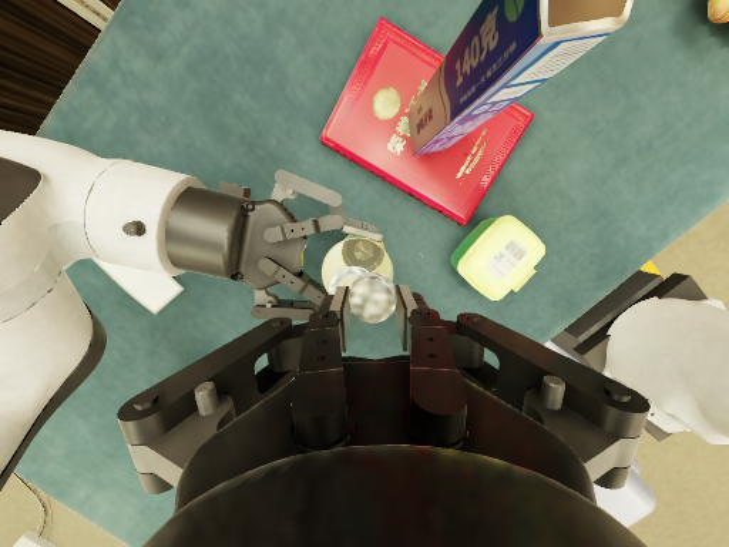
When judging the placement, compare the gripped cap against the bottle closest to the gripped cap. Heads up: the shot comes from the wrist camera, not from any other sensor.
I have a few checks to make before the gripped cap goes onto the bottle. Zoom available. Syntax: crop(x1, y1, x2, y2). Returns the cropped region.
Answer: crop(290, 220, 440, 370)
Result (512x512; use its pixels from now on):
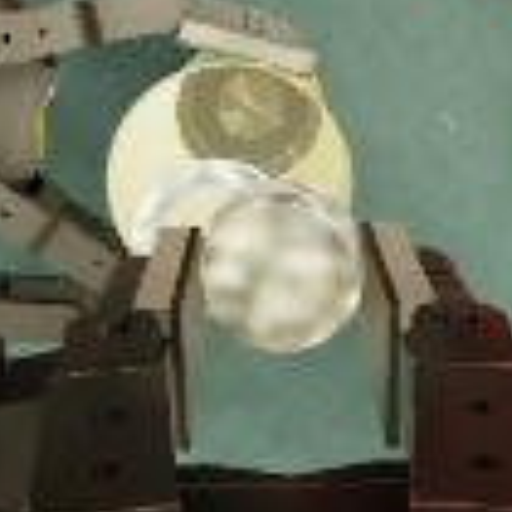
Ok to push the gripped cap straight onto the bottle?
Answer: No. Shift the gripped cap 12.8 mm left and 3.8 mm away from the camera. Then push it straight on.
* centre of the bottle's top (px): (210, 254)
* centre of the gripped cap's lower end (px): (281, 255)
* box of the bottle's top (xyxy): [144, 189, 276, 316]
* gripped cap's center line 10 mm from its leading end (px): (281, 271)
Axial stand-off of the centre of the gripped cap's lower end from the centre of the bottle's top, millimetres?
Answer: Hard to tell at this size: about 4 to 22 mm. A closer look would settle it.
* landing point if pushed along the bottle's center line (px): (280, 241)
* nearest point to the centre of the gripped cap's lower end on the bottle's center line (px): (206, 268)
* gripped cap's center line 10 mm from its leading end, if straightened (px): (281, 273)
